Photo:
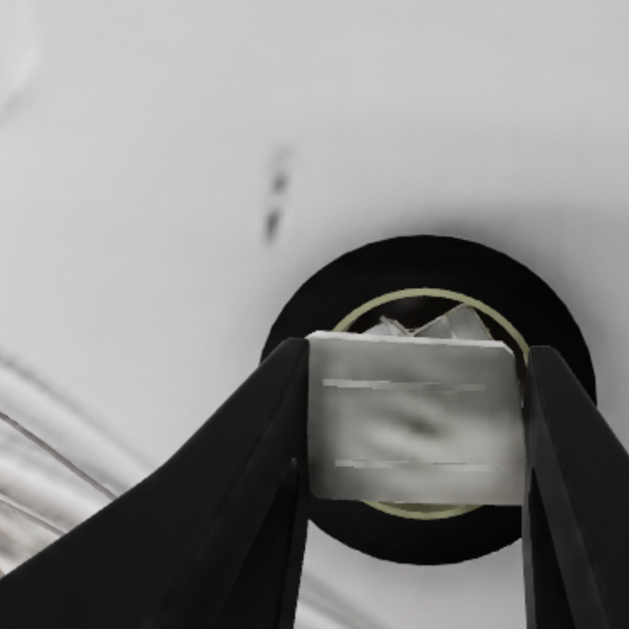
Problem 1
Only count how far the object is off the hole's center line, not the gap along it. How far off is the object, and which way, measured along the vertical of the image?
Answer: 5 mm toward the top
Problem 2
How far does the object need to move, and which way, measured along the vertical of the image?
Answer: 5 mm toward the bottom
